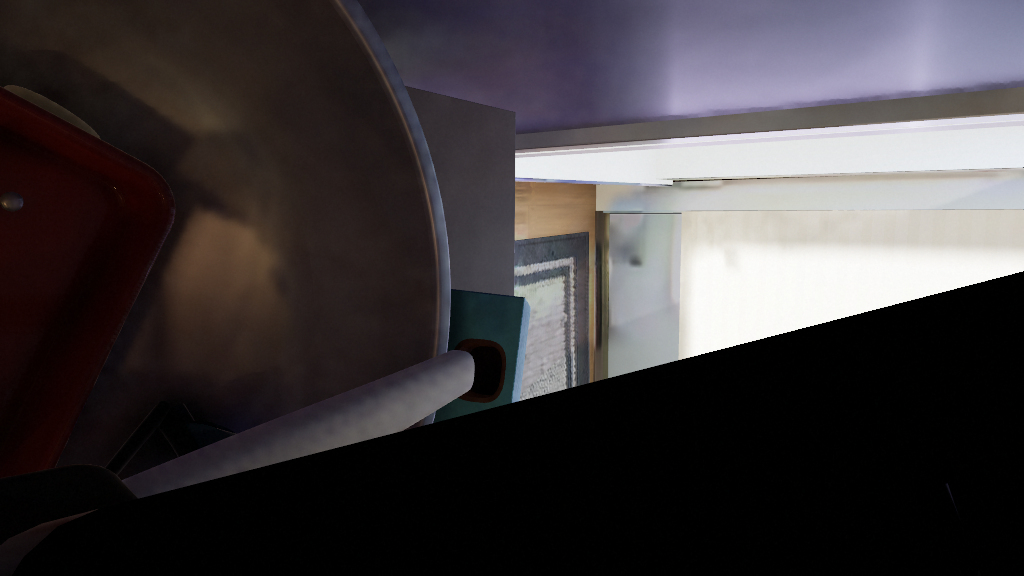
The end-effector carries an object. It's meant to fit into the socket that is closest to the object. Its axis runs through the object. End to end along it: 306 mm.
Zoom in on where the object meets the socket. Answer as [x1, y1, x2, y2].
[360, 300, 510, 450]
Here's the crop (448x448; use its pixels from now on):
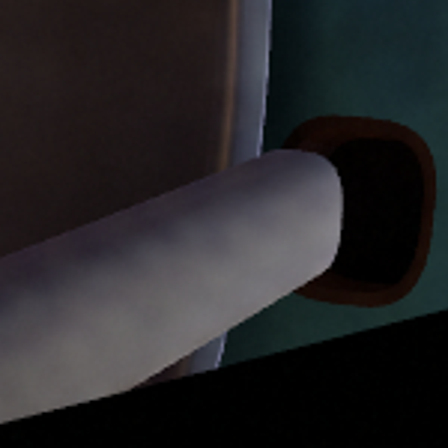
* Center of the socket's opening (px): (351, 210)
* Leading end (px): (300, 210)
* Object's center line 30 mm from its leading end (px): (131, 287)
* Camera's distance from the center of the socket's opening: 19.1 cm

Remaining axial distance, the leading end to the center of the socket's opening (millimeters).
Can't tell exactly when looking along the axis: probably 22 to 42 mm. A side view would help.
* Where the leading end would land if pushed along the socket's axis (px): (351, 210)

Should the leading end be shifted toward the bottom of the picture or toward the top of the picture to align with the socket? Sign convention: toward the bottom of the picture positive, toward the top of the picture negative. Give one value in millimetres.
-0.1

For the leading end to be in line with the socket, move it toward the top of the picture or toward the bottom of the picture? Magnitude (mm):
Up, 0.1 mm

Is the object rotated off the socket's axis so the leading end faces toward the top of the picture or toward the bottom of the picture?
Up

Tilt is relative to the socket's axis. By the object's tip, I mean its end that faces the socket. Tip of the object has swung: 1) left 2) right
2

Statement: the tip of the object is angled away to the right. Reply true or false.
true
